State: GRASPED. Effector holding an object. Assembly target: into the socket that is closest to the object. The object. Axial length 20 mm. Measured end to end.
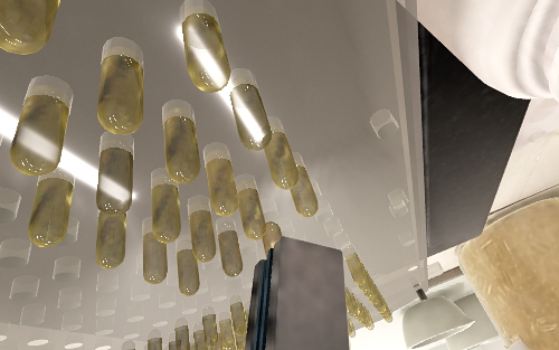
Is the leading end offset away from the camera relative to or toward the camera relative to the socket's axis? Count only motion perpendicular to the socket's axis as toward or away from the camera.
toward
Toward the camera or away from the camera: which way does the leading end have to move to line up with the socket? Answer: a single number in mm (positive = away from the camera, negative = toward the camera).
3.9
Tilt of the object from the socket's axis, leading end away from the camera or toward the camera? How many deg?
5° toward
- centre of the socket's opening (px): [269, 216]
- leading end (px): [268, 222]
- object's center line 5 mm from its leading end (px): [272, 237]
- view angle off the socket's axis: 59°
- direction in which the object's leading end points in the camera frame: [-0.29, -0.83, 0.48]
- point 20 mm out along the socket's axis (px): [284, 273]
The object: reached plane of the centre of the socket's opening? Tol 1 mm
no
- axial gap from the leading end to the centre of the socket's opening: 4.4 mm
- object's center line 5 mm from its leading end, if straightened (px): [272, 236]
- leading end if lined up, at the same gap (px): [272, 228]
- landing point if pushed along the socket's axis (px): [265, 211]
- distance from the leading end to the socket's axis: 4.0 mm
